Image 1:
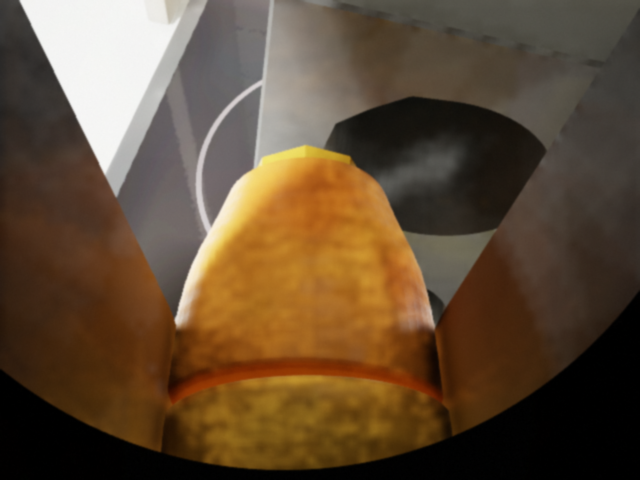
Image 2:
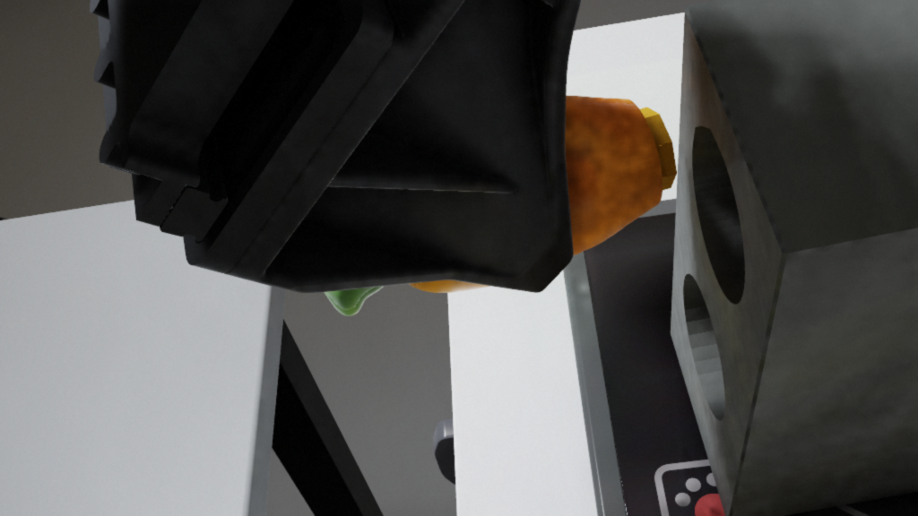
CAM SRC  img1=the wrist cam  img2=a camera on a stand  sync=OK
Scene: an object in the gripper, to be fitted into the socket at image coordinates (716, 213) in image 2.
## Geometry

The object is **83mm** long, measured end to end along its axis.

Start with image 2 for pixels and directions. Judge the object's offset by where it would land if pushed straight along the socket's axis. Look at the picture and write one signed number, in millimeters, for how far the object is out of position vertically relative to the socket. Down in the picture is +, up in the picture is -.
-16.6 mm
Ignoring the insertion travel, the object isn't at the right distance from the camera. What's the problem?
It's too far from the camera.
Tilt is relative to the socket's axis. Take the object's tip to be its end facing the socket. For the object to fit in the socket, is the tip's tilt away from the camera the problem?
Yes
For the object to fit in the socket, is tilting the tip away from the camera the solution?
No
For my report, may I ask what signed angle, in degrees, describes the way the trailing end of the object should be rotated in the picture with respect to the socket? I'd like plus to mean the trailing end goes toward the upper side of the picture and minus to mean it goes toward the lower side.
+4°
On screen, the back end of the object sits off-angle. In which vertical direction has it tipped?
Down
